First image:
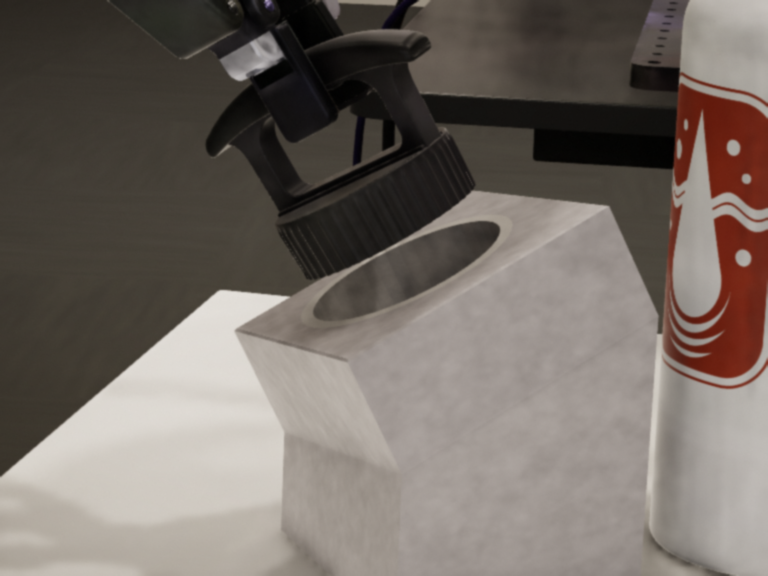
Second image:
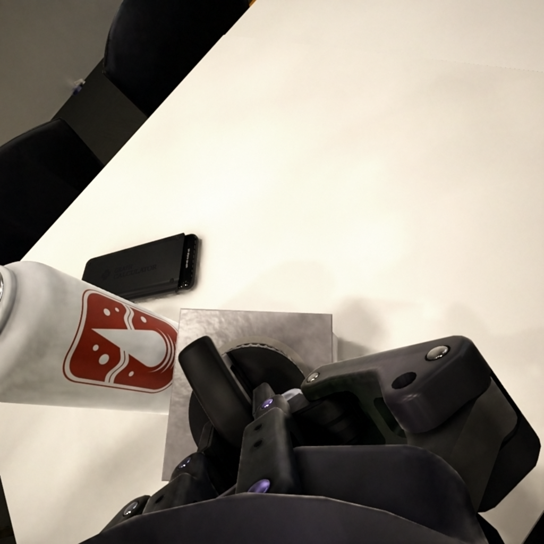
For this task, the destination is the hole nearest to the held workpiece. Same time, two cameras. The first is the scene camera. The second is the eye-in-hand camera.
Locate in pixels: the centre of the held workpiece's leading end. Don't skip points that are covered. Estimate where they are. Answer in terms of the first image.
(391, 231)

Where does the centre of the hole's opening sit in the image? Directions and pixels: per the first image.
(406, 270)

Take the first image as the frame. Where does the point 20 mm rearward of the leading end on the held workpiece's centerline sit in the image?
(363, 181)

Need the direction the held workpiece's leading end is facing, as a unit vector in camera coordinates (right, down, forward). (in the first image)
[0.49, 0.86, 0.15]

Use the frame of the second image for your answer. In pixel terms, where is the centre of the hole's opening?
(254, 398)

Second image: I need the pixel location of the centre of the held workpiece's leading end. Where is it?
(252, 400)

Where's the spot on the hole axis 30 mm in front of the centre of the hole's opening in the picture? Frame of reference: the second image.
(252, 405)

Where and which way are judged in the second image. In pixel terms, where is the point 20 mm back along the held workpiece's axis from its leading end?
(251, 409)

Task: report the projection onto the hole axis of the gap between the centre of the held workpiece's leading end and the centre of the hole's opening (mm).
15 mm

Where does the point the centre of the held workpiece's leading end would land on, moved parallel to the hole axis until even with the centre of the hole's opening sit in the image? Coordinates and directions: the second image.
(253, 397)

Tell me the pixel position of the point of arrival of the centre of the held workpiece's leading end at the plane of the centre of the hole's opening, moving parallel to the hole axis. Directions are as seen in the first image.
(409, 269)

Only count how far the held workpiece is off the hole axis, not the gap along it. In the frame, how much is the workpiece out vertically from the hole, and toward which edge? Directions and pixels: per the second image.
1 mm, toward the top edge

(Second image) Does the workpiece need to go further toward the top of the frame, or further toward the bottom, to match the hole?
Further toward the bottom

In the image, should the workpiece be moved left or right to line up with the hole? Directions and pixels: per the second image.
Right

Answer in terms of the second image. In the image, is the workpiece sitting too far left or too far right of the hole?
Left

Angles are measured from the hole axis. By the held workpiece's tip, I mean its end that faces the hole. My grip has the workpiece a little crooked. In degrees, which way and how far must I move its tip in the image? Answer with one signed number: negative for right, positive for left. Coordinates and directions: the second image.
-2°

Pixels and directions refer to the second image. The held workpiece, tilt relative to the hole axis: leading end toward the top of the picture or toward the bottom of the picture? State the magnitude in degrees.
up, 7°

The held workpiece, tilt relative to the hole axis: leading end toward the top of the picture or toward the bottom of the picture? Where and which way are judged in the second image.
up

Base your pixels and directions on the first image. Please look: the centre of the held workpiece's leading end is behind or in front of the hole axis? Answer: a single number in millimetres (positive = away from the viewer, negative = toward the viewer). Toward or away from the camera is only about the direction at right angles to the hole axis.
-1

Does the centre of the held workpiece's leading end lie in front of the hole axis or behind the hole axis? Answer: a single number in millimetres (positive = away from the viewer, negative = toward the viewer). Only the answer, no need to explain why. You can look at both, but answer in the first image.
-1
